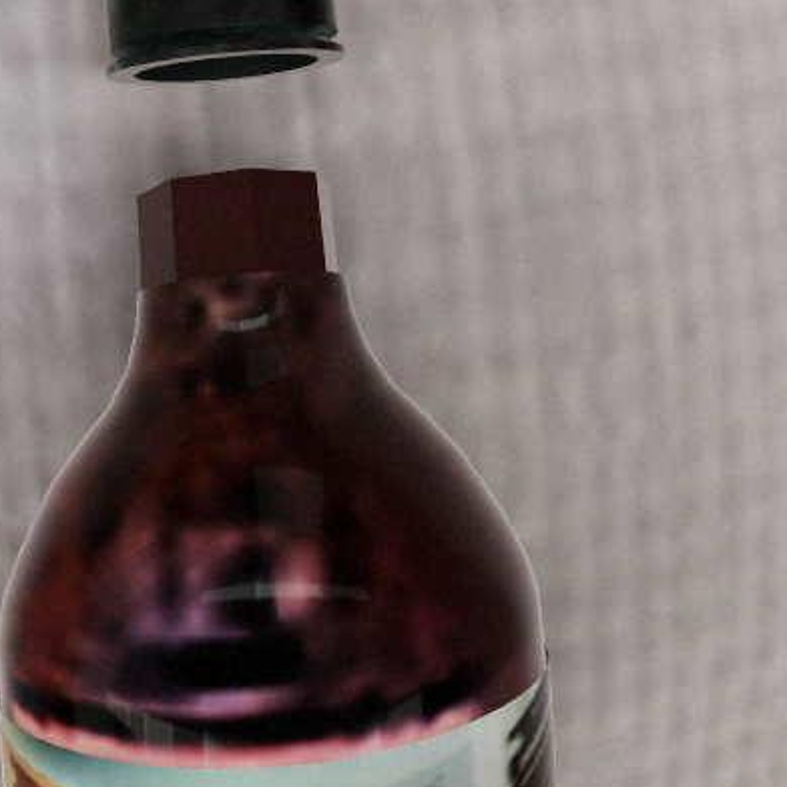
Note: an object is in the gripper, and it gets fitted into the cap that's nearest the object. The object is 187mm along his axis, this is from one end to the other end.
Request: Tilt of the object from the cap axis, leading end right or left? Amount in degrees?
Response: 0°
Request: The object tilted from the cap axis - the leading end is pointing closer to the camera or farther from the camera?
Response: farther
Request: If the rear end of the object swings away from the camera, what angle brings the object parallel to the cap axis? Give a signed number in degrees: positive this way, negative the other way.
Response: 14
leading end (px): (234, 191)
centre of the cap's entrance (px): (226, 69)
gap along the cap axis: 1.5 cm
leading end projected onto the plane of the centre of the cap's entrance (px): (223, 71)
